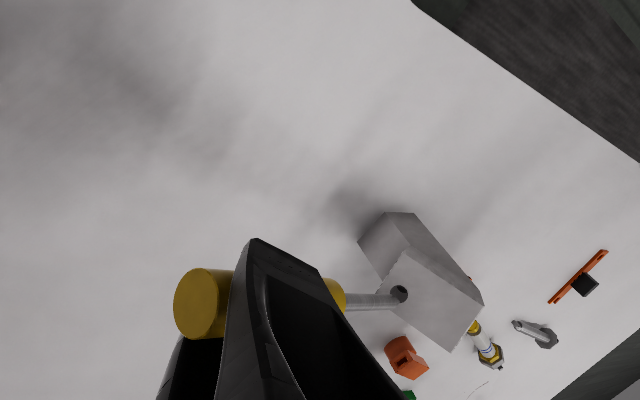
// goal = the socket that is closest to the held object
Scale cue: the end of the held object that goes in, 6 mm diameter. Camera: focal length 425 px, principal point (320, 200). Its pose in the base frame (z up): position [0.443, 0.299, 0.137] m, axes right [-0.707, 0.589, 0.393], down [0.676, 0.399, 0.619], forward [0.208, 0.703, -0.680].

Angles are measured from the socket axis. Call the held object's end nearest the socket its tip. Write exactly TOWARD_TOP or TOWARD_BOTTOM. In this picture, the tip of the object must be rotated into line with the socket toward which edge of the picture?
TOWARD_TOP
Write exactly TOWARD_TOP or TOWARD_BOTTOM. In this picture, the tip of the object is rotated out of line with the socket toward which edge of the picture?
TOWARD_BOTTOM
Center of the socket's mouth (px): (398, 294)
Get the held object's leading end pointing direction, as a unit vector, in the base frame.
[-0.11, 0.97, -0.20]
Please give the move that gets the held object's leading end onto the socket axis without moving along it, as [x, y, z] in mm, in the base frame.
[-1.3, -0.7, -1.2]
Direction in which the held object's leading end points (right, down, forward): [0.57, 0.19, 0.80]
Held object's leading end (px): (396, 302)
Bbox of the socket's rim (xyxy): [389, 285, 407, 303]
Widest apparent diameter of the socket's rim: 19 px
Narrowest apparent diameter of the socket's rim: 18 px
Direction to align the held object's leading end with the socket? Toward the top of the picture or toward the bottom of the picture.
Up
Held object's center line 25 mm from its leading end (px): (366, 302)
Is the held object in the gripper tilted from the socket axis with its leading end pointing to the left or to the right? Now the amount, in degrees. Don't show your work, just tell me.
Right, 18 deg
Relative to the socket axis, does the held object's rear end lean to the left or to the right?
Left
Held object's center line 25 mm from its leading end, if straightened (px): (387, 317)
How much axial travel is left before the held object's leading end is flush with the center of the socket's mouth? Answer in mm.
Hard to tell when looking along the axis: about 0 to 13 mm. A look from the side would settle it.
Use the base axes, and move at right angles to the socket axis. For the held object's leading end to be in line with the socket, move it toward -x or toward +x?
-x
